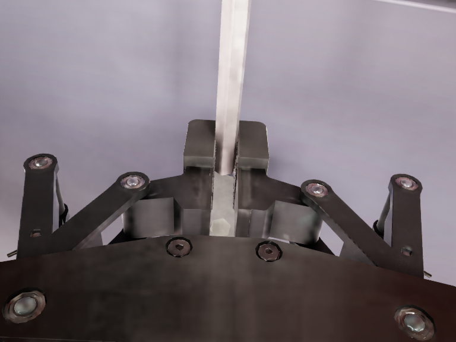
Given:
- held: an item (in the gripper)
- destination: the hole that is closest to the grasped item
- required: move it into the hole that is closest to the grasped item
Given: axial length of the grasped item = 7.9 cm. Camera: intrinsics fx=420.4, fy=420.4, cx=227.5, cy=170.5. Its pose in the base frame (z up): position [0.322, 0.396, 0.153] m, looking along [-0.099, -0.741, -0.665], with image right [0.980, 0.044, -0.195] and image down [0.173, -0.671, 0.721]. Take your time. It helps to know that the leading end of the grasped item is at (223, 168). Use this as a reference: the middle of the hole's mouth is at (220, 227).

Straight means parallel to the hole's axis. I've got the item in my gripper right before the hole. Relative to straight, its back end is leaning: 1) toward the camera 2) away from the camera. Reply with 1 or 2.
2
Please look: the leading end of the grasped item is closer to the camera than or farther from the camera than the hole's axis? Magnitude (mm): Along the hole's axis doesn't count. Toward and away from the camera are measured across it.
Farther, 3.9 mm
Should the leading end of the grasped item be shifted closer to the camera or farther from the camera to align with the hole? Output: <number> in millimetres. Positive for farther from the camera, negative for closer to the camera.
-3.9
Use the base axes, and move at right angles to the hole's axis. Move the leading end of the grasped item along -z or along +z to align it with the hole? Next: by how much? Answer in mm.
+z, 3.7 mm
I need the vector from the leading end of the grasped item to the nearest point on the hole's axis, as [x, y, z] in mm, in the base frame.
[0.9, -0.9, 3.7]
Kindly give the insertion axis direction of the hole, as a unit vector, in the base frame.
[-0.05, -0.98, -0.21]
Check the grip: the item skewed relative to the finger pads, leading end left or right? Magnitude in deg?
0°
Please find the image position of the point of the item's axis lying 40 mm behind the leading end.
(234, 35)
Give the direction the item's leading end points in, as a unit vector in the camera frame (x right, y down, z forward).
[-0.06, 0.71, 0.70]
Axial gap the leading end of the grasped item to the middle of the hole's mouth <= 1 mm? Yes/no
No
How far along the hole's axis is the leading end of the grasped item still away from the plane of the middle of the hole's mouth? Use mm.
34.1 mm
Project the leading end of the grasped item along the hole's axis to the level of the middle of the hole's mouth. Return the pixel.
(220, 217)
